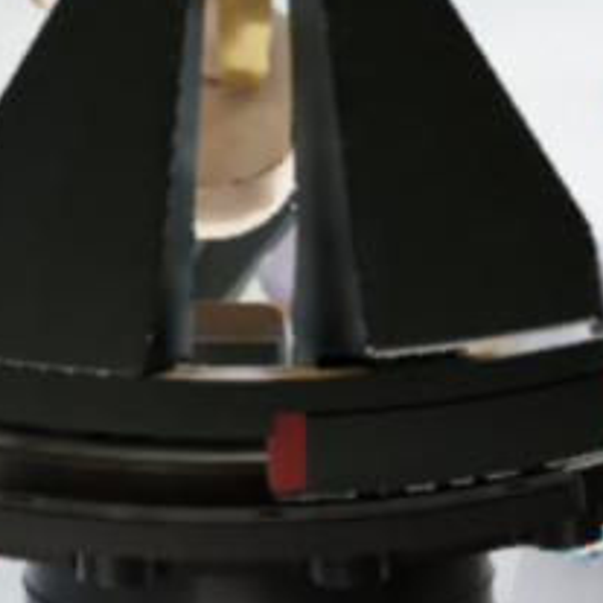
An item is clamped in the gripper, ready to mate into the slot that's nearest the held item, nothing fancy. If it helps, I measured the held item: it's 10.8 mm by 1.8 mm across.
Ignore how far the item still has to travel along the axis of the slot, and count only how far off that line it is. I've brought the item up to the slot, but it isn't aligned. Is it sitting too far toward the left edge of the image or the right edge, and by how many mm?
The right edge, 9 mm
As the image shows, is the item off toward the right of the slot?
Yes
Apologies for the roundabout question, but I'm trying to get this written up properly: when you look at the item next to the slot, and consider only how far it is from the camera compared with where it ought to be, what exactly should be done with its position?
Move it farther from the camera
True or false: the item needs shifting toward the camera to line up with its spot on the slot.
False
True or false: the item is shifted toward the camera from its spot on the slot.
True
